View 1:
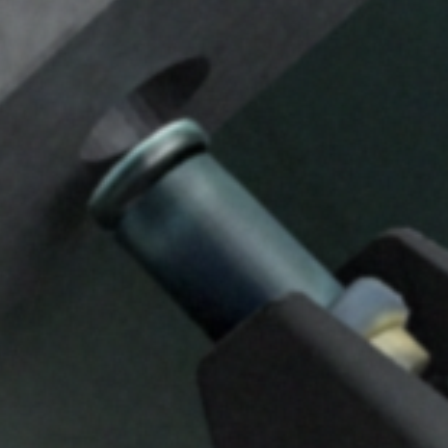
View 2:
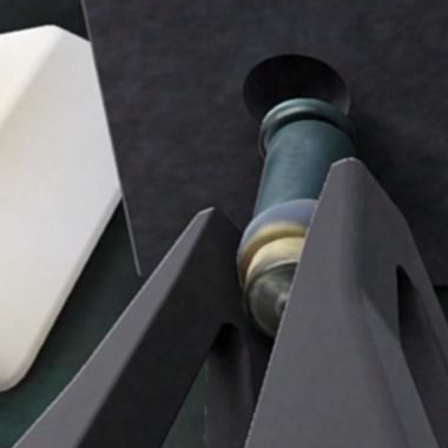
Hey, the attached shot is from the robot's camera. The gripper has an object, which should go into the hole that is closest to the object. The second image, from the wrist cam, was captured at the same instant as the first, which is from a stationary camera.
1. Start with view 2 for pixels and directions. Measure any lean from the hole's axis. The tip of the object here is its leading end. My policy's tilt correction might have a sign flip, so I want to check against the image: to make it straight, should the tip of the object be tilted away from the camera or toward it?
The tip should be tilted toward the camera.
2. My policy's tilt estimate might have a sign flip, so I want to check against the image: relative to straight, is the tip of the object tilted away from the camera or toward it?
The tip is tilted away from the camera.
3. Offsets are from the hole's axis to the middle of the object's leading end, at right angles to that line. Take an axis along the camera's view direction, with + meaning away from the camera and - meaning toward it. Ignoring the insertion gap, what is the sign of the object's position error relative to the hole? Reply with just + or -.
+
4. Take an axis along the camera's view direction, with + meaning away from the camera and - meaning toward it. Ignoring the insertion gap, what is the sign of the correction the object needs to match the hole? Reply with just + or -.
-
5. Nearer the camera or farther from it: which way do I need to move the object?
Nearer the camera.
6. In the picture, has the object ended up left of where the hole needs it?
No
